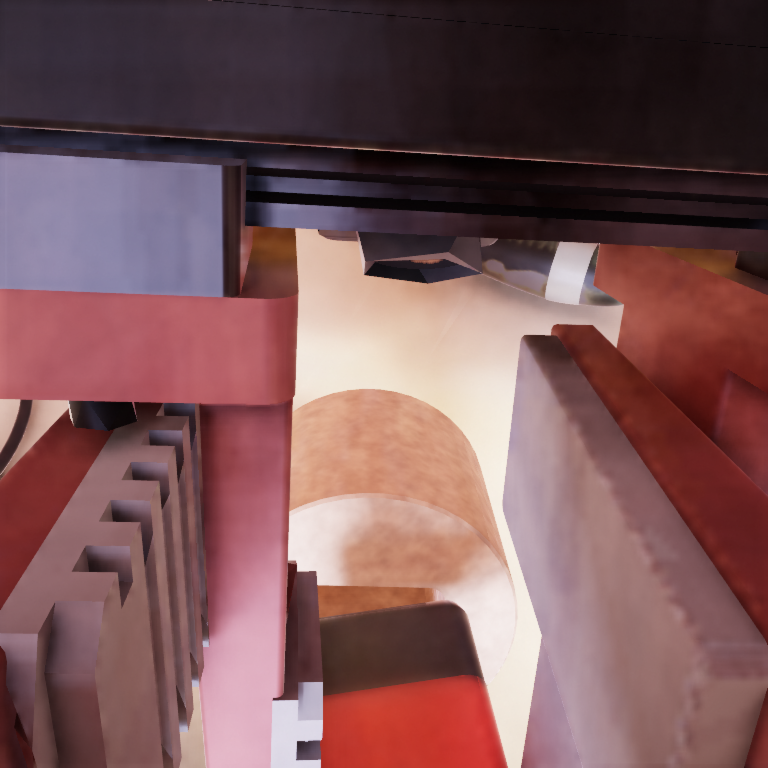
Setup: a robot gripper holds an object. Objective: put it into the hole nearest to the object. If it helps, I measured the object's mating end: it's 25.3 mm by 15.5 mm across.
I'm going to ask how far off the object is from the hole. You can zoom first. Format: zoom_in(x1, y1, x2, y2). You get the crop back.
zoom_in(140, 338, 570, 768)
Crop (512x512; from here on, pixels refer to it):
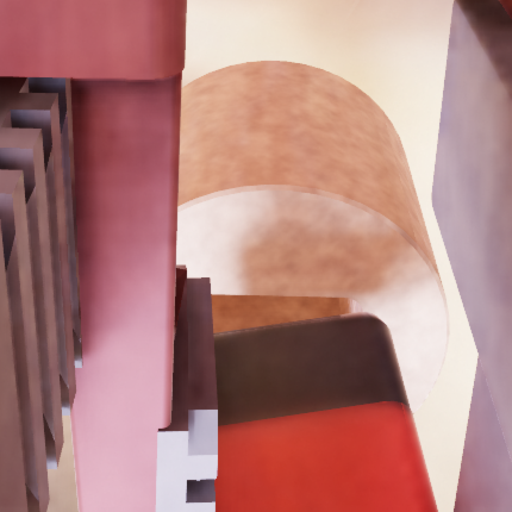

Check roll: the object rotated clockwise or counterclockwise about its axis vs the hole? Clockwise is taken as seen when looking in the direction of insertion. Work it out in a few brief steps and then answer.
Across its leading end, its midline runs from (195, 373) to (384, 345)
Matched to the hole, that would run from (194, 362) to (383, 356)
So it's rolled about 9° counterclockwise
Answer: Counterclockwise

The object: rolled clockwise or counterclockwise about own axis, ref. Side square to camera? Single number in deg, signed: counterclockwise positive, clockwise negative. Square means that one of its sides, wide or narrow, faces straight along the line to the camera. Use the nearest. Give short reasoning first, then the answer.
Across its leading end, its midline runs from (195, 373) to (384, 345)
Square to the camera, that would run from (195, 372) to (384, 345)
So it's rolled about 0°
Answer: 0

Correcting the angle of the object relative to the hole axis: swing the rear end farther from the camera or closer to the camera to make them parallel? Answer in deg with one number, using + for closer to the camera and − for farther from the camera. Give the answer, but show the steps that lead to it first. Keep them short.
Leading end at (290, 359)
10 mm back along its center line: (298, 423)
If it were straight, that would be at (292, 418)
The difference has a component of 5.6 px farther from the camera
At about 6.62 px/mm, that's 5.6 / 6.62 = 0.8 mm
Its rear end leans asin(0.8 / 10) = 5° that way, so its leading end points closer to the camera
Answer: 5

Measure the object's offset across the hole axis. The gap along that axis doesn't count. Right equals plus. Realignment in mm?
-2.4 mm

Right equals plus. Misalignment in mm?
2.4 mm

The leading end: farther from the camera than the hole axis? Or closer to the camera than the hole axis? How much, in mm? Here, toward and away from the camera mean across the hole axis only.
Closer, 9.2 mm

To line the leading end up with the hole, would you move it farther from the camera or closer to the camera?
Farther
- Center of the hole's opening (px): (271, 342)
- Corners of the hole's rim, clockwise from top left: (181, 293), (366, 298), (357, 388), (180, 384)
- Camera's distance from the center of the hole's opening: 14.2 cm
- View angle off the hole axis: 40°
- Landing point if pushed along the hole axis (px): (287, 289)
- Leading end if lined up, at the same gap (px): (272, 416)
